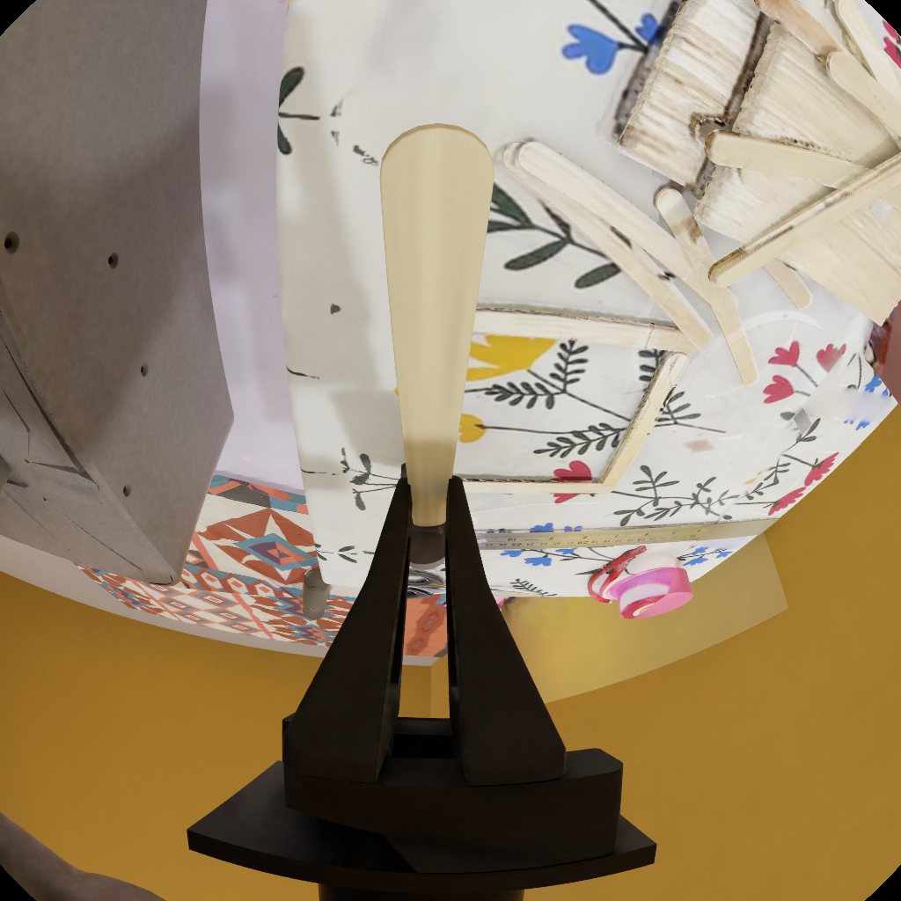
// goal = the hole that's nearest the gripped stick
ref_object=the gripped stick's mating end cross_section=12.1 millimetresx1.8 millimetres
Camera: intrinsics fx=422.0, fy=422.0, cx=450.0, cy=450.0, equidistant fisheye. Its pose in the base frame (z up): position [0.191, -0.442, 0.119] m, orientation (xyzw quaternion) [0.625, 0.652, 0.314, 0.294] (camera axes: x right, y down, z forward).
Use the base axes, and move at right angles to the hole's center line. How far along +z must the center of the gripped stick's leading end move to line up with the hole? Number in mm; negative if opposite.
1
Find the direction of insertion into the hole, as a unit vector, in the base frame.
[0.94, 0.00, -0.35]
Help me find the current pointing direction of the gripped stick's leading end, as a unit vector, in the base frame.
[0.97, 0.00, -0.24]
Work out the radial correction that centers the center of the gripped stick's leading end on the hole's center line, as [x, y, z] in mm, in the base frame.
[0.5, -2.5, 1.5]
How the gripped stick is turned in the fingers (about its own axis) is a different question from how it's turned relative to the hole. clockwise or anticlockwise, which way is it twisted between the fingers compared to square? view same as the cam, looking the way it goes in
anticlockwise
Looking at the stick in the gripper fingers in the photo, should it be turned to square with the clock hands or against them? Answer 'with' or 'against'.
with
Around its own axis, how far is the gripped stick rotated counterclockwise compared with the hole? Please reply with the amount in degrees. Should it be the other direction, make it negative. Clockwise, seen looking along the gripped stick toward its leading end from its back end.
7
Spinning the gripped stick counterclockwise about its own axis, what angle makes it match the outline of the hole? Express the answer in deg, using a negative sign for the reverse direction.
-7
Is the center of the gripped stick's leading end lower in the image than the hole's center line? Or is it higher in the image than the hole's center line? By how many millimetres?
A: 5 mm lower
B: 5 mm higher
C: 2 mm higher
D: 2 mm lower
C
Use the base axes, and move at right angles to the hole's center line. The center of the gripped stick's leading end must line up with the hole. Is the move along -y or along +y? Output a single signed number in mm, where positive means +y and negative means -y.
-2
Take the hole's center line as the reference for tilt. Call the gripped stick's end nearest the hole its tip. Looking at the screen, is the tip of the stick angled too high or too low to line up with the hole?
Too low
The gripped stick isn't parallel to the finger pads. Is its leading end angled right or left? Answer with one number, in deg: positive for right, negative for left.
0
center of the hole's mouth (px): (422, 528)
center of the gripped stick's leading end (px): (429, 524)
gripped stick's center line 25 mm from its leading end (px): (429, 503)
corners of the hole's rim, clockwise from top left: (405, 524), (439, 526), (439, 532), (405, 531)
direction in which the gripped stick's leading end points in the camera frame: [-0.05, 0.43, 0.90]
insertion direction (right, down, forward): [-0.05, 0.32, 0.95]
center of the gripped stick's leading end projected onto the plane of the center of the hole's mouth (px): (429, 524)
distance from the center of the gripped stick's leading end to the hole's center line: 3 mm
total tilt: 7°
